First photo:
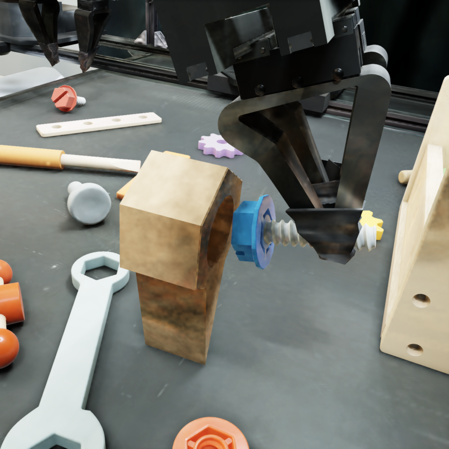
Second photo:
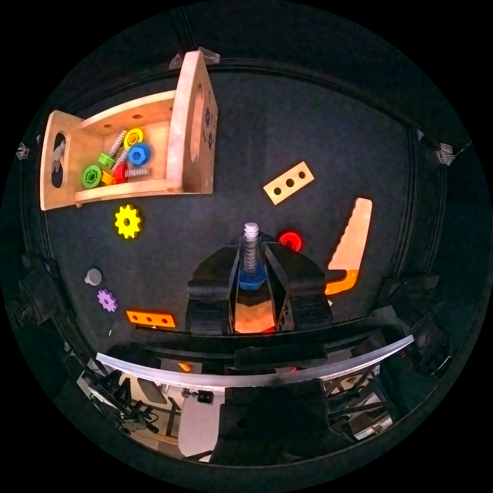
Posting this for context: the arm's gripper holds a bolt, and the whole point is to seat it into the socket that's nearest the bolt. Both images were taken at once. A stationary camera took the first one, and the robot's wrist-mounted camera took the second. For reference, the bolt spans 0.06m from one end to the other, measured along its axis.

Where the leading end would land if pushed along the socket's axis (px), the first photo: (221, 225)
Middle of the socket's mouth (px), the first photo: (221, 231)
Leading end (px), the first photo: (239, 230)

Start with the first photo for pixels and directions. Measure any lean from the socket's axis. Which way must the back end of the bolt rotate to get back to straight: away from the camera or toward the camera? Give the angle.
Away from the camera, 7°

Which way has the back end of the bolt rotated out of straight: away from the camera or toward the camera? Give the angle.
Toward the camera, 7°

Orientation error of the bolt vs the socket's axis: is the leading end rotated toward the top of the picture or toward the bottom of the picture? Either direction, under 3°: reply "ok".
Down

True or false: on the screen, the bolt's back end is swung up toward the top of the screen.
True
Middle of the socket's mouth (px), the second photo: (250, 287)
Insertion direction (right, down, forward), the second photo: [-0.01, 0.95, 0.30]
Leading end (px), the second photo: (250, 281)
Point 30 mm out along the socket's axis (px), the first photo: (282, 247)
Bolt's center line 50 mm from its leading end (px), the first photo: (350, 236)
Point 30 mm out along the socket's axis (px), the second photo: (250, 260)

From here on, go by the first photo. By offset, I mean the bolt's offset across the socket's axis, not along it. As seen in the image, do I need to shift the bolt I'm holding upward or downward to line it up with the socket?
downward

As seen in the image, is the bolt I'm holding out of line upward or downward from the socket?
upward
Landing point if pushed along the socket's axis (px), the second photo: (249, 289)
